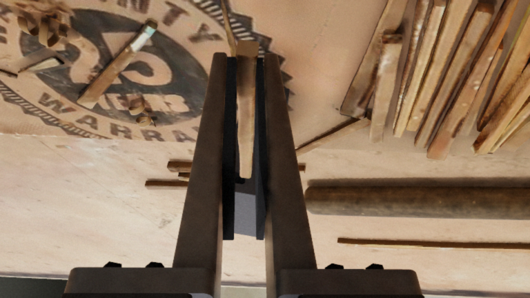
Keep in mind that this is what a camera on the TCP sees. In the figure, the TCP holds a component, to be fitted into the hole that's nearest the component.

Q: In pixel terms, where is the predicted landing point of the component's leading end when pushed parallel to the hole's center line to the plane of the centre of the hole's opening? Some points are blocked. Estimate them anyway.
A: (246, 192)
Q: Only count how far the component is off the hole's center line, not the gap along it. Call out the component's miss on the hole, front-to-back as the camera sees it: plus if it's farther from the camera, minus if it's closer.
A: -8 mm
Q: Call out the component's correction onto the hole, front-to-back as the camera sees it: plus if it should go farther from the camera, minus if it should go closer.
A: +8 mm
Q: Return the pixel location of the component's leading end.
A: (245, 173)
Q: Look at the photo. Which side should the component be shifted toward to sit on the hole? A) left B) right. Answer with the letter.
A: A
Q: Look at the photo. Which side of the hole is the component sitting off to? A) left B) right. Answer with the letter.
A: B
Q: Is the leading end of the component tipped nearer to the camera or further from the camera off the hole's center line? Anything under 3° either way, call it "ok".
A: ok
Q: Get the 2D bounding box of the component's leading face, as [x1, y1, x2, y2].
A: [239, 168, 252, 178]
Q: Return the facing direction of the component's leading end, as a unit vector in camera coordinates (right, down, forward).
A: [-0.03, 0.46, 0.89]
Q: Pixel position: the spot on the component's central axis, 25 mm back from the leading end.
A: (246, 147)
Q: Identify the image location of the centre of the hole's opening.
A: (238, 178)
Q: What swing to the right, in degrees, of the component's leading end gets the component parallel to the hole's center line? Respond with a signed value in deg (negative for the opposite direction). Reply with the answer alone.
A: 1
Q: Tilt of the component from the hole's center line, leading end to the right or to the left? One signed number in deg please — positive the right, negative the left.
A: -1
